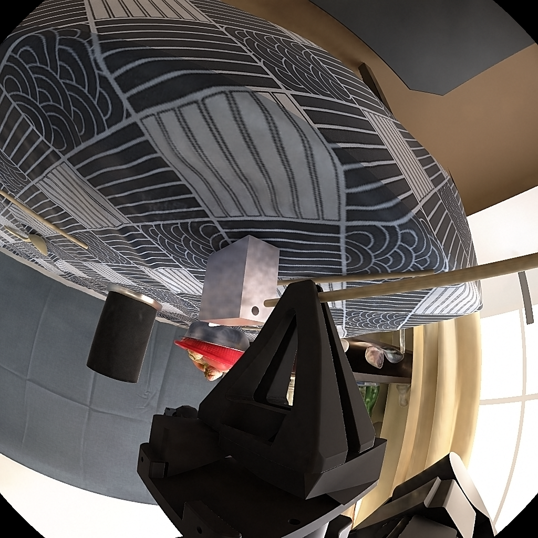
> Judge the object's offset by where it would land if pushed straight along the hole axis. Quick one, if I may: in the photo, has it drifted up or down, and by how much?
Up, 3 mm
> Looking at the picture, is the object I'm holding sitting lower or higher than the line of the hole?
higher
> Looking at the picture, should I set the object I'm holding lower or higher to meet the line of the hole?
lower
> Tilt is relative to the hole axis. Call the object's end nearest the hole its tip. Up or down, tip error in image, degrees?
Up 2°
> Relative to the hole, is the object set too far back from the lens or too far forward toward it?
Too far back from the lens, 2 mm.
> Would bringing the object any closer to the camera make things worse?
No
